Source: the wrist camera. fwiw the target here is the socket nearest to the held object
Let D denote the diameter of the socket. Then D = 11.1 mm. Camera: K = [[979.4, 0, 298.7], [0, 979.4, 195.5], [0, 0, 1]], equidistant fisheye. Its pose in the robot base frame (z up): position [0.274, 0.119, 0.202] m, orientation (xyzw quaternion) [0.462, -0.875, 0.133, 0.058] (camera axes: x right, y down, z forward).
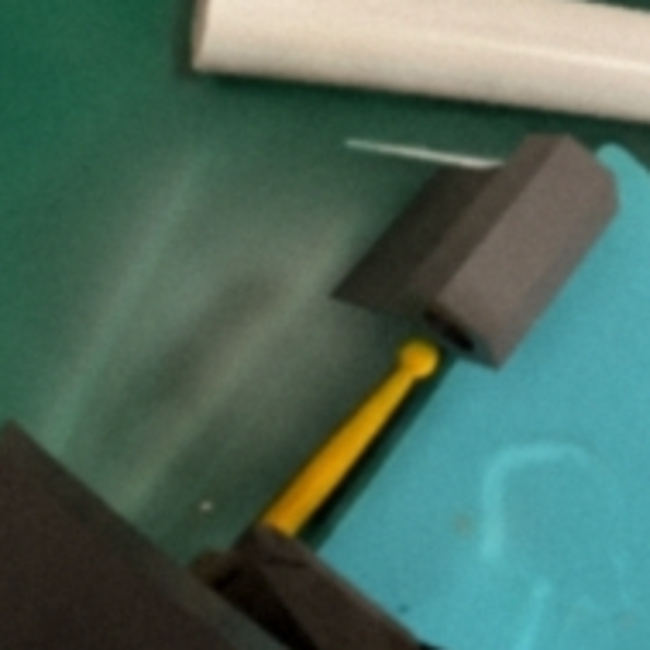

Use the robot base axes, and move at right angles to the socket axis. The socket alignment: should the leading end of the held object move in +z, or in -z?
+z
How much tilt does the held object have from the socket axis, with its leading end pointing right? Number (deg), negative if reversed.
-0.3
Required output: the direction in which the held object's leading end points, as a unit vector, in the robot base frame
[0.23, -0.97, 0.02]
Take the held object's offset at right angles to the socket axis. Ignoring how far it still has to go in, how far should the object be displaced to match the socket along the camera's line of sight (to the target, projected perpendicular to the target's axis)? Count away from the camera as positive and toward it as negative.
-4.5 mm
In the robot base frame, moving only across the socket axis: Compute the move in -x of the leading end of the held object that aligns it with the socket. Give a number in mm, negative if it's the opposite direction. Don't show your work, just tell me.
0.5
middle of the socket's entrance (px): (449, 331)
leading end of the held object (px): (429, 340)
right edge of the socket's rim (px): (474, 351)
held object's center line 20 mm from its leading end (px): (357, 427)
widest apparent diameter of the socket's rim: 63 px
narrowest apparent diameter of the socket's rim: 18 px
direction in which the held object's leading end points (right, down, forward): [0.64, -0.72, 0.27]
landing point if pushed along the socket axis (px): (437, 330)
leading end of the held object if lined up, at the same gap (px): (441, 340)
